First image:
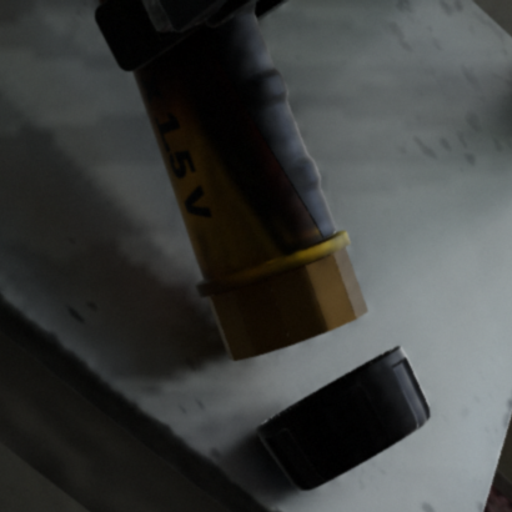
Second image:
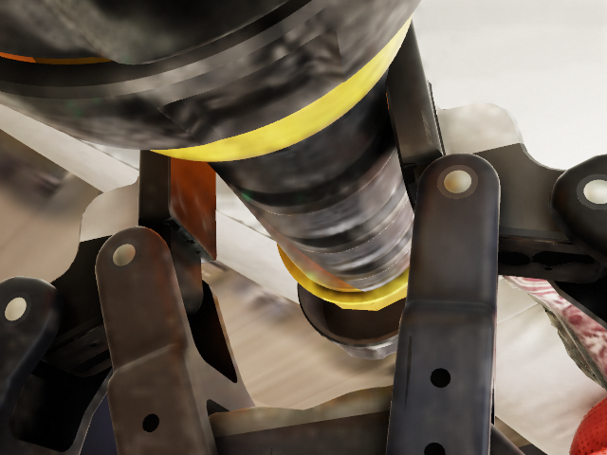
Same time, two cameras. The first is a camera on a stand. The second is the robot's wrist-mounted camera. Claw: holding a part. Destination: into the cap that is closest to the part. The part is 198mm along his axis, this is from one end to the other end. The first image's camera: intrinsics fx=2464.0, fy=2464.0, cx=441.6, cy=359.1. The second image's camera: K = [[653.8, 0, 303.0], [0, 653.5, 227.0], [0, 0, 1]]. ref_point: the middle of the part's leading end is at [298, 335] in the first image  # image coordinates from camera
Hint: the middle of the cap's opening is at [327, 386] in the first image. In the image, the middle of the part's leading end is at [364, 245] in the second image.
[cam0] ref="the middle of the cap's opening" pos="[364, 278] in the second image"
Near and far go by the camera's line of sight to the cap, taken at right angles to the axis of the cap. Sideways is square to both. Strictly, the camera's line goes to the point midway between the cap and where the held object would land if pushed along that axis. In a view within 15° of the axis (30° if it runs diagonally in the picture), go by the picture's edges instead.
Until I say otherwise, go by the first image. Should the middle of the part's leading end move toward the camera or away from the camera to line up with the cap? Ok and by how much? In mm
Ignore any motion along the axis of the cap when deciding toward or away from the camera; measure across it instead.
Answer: toward, 5.5 mm
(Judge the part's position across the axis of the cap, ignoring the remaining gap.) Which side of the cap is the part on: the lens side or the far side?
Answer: the far side
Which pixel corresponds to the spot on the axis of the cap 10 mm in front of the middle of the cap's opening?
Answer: [311, 358]
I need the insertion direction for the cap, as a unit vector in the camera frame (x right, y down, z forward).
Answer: [0.50, 0.87, 0.03]
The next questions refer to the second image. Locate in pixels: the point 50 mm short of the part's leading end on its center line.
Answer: [339, 196]
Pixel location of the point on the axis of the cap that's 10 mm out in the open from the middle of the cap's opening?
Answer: [358, 266]
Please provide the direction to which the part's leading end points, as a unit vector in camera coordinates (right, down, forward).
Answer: [0.23, 0.30, 0.93]
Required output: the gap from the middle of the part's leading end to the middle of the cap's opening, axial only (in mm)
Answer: 18.2 mm
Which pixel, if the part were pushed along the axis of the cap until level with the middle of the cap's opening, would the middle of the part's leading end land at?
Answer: [374, 267]
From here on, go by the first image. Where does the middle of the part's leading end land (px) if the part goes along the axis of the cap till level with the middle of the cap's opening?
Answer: [327, 385]
